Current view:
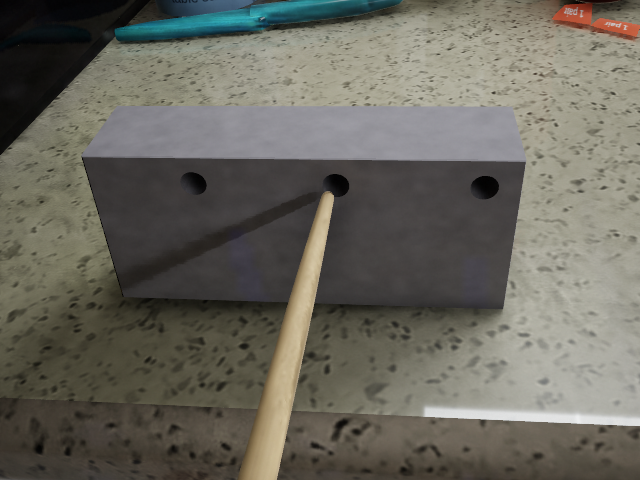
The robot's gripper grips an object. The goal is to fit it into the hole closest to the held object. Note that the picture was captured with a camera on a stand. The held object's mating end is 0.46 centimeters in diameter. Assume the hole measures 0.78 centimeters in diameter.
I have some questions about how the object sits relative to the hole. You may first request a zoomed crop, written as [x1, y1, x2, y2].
[270, 140, 400, 270]
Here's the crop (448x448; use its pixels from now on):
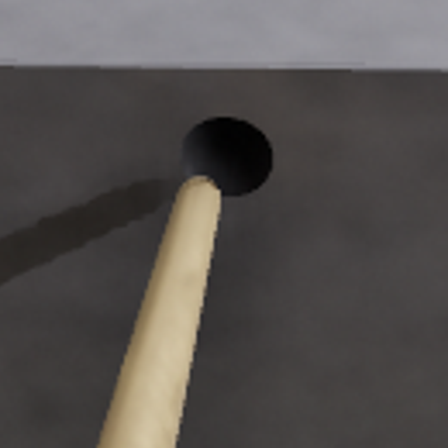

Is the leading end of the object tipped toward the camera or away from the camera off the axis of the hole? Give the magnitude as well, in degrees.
4 deg away

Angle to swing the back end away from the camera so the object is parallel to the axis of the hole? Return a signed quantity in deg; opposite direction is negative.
4

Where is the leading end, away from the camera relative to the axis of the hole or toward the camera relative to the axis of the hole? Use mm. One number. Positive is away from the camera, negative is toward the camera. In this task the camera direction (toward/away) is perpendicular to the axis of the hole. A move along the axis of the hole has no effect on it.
1.0

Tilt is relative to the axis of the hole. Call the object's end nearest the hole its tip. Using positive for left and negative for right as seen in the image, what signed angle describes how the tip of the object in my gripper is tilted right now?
-2°

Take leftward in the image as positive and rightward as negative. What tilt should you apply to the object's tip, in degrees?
2°
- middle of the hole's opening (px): (226, 157)
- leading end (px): (201, 186)
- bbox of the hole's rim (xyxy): [179, 117, 273, 196]
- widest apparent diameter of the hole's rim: 94 px
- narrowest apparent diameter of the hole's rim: 79 px
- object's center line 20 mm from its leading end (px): (169, 315)
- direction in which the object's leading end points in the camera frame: [0.13, -0.54, 0.83]
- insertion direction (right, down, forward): [0.10, -0.61, 0.79]
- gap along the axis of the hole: 3.3 mm
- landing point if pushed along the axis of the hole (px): (205, 164)
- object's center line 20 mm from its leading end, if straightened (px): (178, 333)
